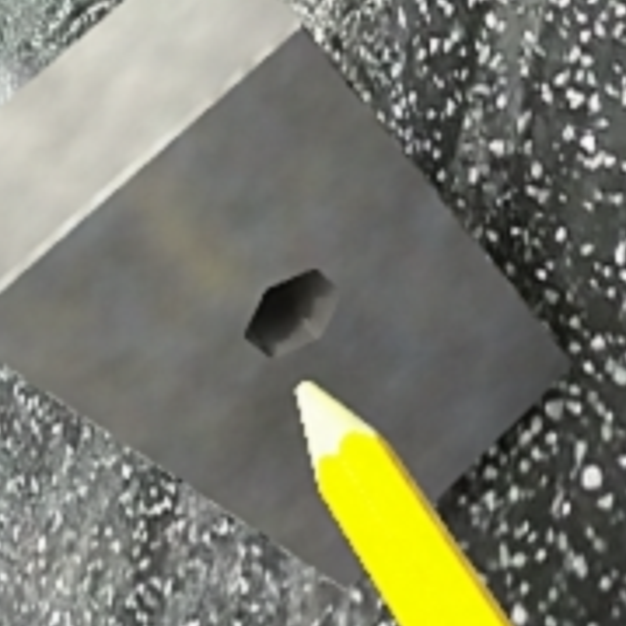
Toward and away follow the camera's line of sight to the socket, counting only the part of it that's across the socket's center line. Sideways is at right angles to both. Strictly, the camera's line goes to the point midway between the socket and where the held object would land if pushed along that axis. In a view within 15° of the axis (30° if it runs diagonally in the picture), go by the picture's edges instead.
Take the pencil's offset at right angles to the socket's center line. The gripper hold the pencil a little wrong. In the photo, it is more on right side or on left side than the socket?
Left side
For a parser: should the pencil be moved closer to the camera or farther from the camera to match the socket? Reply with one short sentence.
It should be moved closer to the camera.
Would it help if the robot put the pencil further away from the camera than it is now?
No
